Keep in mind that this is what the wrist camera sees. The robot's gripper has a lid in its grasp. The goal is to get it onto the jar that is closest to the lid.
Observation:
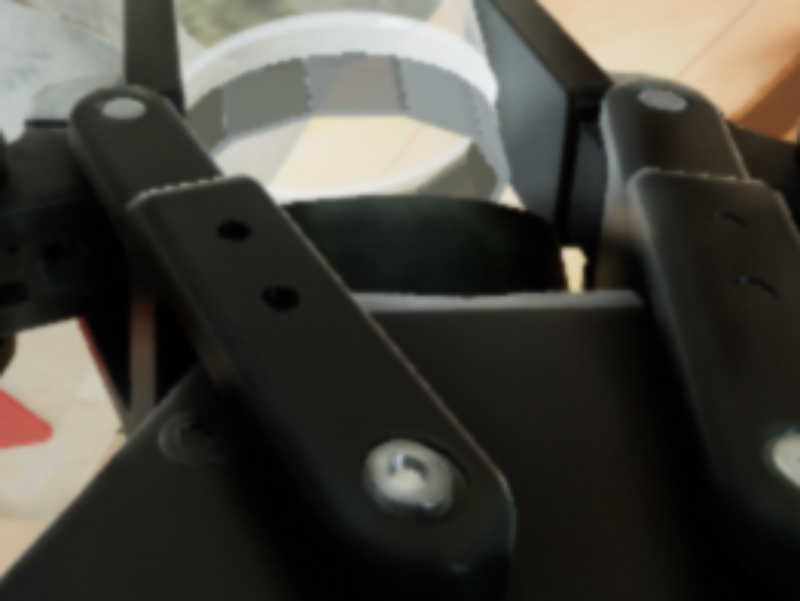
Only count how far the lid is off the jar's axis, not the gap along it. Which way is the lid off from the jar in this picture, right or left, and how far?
Right, 0.8 mm
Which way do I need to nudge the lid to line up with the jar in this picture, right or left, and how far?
Left, 0.8 mm
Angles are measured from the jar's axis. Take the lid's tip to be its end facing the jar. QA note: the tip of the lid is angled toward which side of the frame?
Right
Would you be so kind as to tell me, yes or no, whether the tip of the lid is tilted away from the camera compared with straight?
No
